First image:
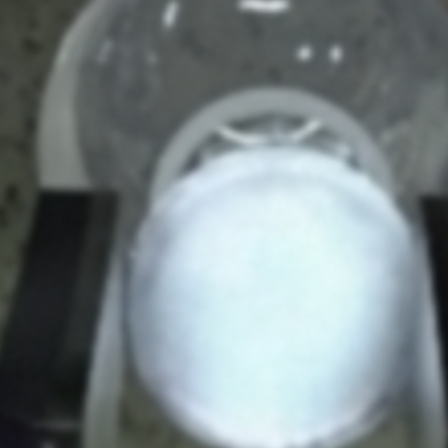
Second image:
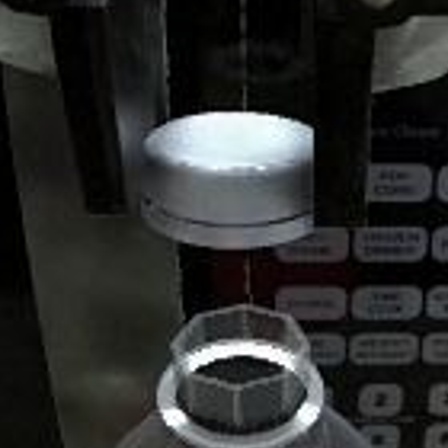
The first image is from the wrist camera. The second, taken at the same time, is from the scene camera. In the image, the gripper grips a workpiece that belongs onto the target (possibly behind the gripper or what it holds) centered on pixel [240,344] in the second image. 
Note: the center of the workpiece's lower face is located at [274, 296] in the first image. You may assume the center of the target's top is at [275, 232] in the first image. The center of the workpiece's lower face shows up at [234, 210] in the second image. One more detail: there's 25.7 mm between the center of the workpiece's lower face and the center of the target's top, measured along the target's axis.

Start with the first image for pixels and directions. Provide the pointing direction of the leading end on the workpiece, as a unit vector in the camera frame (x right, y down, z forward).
[-0.04, -0.19, 0.98]
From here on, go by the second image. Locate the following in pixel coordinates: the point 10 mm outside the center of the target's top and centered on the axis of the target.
[238, 295]
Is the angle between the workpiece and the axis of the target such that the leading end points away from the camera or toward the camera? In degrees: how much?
Toward, 8°
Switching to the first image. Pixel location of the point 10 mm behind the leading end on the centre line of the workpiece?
[274, 311]
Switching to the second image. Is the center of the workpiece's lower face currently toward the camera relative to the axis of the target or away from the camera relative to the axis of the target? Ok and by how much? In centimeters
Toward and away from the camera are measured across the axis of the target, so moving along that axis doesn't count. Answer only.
0.0 cm
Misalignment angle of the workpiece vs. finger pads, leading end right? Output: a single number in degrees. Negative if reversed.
0
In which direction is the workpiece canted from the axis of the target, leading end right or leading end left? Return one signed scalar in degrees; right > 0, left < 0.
-1
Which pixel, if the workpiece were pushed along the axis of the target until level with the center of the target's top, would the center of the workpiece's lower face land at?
[239, 345]
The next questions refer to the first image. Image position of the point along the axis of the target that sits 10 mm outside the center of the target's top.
[275, 254]
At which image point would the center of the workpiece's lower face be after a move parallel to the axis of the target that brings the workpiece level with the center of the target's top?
[273, 234]
